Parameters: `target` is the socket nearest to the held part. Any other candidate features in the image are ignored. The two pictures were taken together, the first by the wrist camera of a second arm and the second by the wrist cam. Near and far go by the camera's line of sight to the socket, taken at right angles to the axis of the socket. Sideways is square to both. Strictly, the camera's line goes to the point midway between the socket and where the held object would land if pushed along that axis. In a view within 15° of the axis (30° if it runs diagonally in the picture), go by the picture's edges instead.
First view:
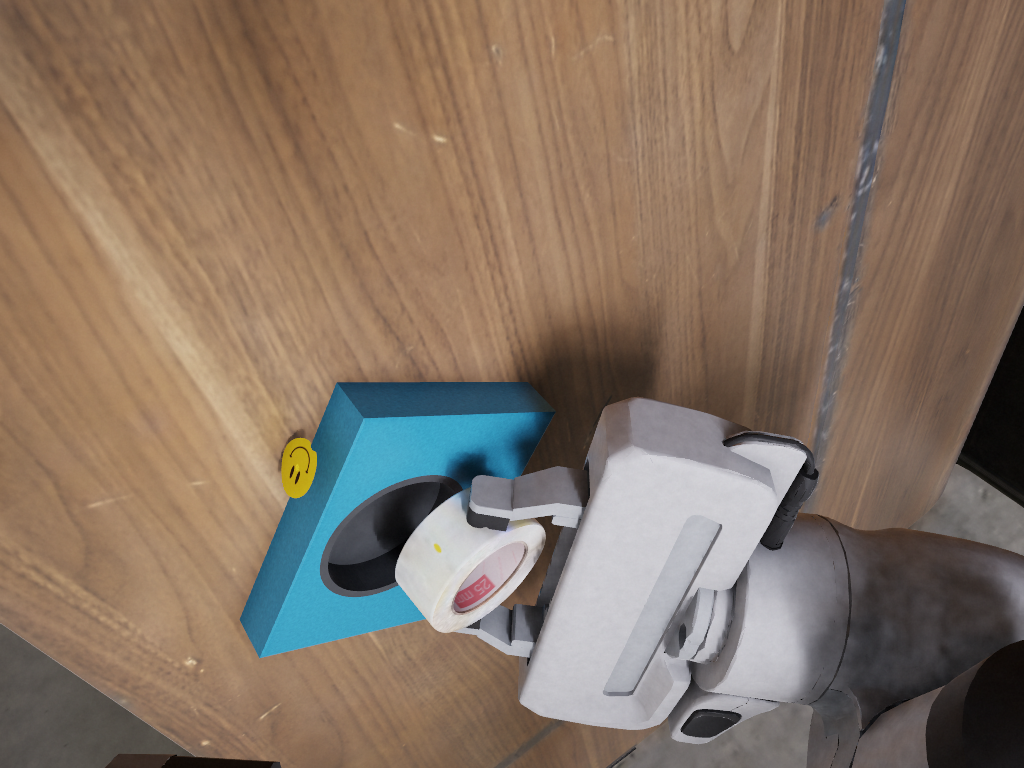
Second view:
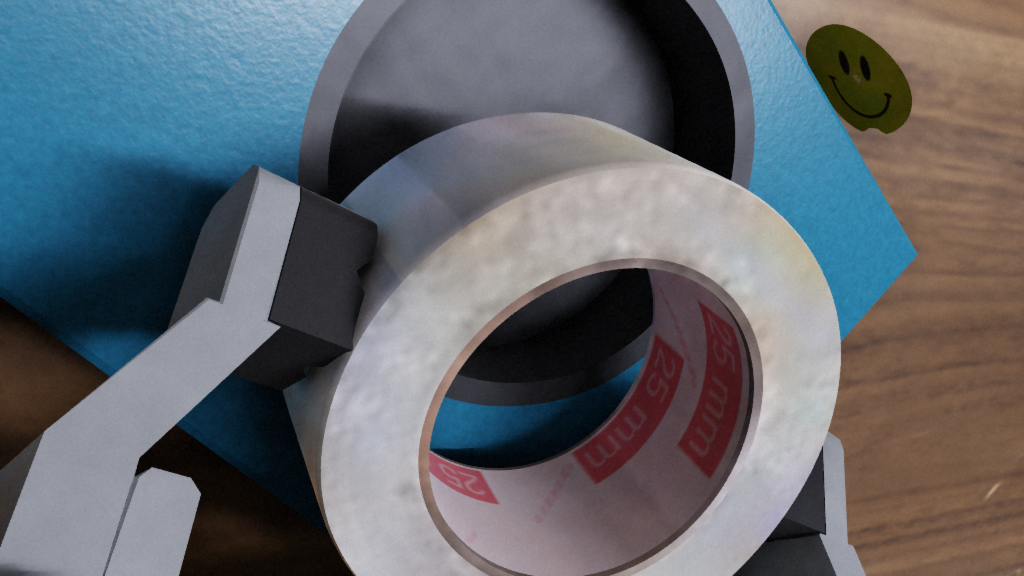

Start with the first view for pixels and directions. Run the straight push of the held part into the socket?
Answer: Not yet. Tilt the held part's tail end 4° left and 6° to the near side, pivoting on its leading end. Move the held part 21.5 mm left and 10.0 mm to the near side. Then slide it straight in.
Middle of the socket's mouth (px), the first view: (395, 538)
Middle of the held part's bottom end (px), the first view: (451, 536)
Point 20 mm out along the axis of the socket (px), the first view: (416, 569)
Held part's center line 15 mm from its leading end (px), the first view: (471, 558)
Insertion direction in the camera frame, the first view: [-0.56, -0.60, 0.58]
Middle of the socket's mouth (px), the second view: (551, 171)
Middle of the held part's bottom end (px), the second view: (517, 334)
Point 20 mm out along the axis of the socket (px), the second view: (621, 197)
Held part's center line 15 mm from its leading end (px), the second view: (557, 381)
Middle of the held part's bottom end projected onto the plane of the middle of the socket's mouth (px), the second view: (485, 311)
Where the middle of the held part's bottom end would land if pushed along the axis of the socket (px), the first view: (439, 519)
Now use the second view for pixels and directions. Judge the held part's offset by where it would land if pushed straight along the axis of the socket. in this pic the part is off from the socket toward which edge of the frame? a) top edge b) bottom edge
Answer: b
